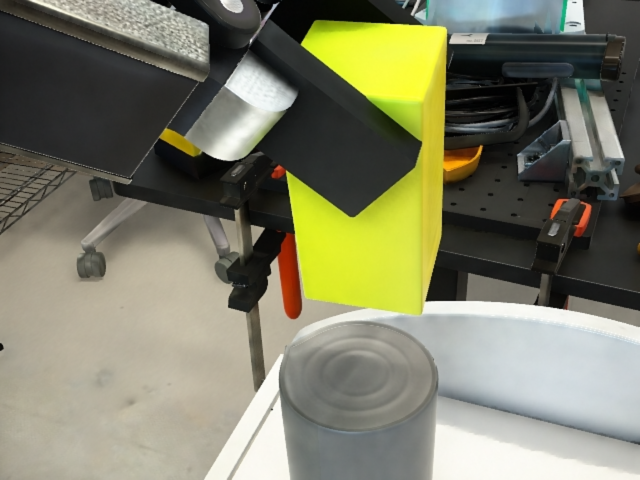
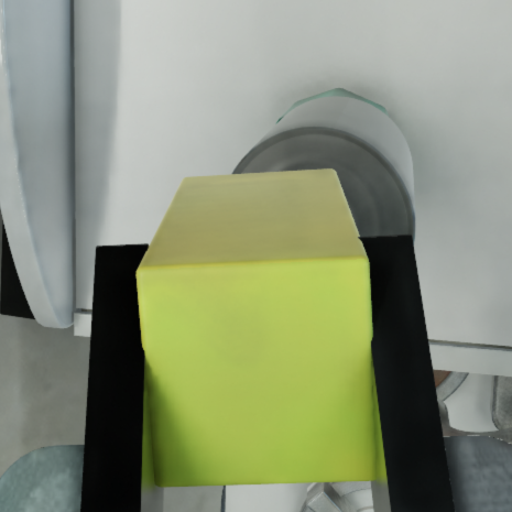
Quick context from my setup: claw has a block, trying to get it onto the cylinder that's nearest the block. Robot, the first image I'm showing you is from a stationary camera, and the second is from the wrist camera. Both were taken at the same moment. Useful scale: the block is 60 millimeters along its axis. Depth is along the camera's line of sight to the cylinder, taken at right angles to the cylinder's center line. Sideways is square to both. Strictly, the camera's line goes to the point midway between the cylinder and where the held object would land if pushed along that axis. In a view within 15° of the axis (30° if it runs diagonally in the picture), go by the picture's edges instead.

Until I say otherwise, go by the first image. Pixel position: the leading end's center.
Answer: (375, 267)
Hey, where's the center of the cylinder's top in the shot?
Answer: (355, 370)
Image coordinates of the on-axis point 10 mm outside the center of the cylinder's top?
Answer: (354, 343)
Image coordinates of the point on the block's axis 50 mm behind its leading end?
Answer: (365, 99)
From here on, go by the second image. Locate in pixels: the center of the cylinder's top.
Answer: (313, 226)
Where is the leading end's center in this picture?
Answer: (263, 247)
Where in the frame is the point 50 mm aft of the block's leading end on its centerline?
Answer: (259, 345)
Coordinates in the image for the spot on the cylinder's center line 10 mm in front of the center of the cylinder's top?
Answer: (309, 238)
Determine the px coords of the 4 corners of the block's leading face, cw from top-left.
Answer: (181, 176), (335, 167), (344, 318), (193, 325)
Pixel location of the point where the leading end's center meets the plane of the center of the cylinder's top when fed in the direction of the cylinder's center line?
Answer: (285, 208)
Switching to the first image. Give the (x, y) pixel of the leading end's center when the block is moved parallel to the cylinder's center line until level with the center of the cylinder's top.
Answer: (375, 358)
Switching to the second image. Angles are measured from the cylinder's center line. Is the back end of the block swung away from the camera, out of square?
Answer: No
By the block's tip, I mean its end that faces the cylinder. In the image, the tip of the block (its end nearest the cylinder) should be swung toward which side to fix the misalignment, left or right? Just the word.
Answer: right
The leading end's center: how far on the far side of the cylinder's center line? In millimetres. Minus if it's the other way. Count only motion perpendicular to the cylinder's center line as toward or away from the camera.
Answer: -0.9
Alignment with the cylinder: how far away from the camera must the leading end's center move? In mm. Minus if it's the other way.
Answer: 0.9
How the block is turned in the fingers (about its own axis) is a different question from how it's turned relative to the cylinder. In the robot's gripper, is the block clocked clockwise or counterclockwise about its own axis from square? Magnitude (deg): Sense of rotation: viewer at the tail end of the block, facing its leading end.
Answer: 0°
